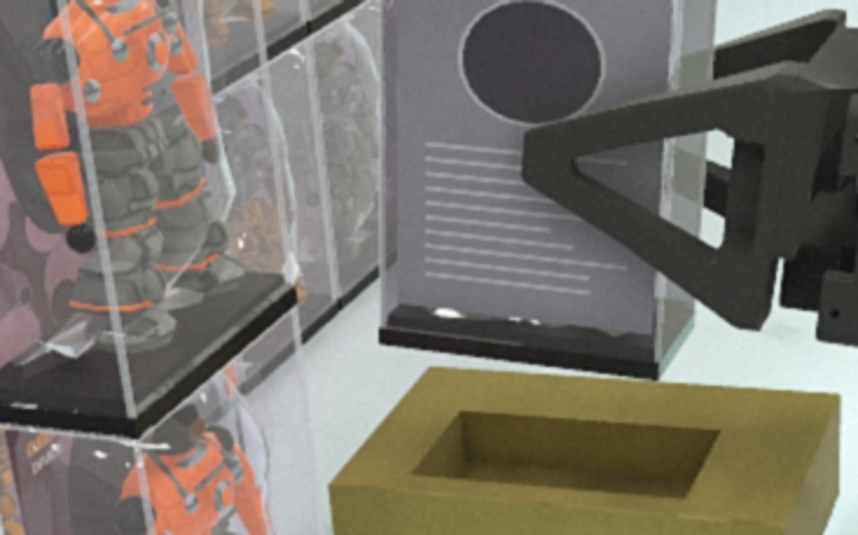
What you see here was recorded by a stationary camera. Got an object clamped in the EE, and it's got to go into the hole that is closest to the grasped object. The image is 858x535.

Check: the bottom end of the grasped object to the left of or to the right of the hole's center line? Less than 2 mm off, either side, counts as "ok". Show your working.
Lower end at (538, 336), hole at (566, 452)
Gap along the axis ≈ 37.1 mm
Pushed straight in, it lands at (544, 447)
Its miss has a component of 21.4 px to the left
Scale that way ≈ 3.27 px/mm
Offset = 21.4 / 3.27 = 6.5 mm
Answer: left
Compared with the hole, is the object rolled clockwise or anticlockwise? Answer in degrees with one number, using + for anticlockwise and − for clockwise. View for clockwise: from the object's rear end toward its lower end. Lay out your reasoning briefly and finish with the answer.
Across its lower end, its midline runs from (405, 319) to (676, 353)
Matched to the hole, that would run from (406, 318) to (676, 354)
So it's rolled about 1° anticlockwise
Answer: 1
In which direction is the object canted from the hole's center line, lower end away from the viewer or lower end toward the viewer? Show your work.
If it were straight, the object would be seen about 67° from end-on
It's seen about 69° from end-on
Its rear end leans 69 - 67 = 2° away from the viewer, so its lower end points toward the viewer
Answer: toward
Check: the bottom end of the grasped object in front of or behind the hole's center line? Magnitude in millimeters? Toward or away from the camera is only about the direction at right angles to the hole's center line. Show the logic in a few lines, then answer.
Lower end at (538, 336), hole at (566, 452)
Gap along the axis ≈ 37.1 mm
Pushed straight in, it lands at (544, 447)
Its miss has a component of 6.4 px away from the viewer
Scale that way ≈ 1.42 px/mm
Offset = 6.4 / 1.42 = 4.5 mm
Answer: 4.5 mm behind
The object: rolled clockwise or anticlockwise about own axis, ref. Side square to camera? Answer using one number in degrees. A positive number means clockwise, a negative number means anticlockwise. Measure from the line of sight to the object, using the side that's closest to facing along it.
16
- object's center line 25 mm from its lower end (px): (540, 255)
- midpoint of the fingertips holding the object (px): (548, 132)
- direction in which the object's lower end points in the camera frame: [0.01, 0.89, 0.46]
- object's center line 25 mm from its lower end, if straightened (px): (533, 257)
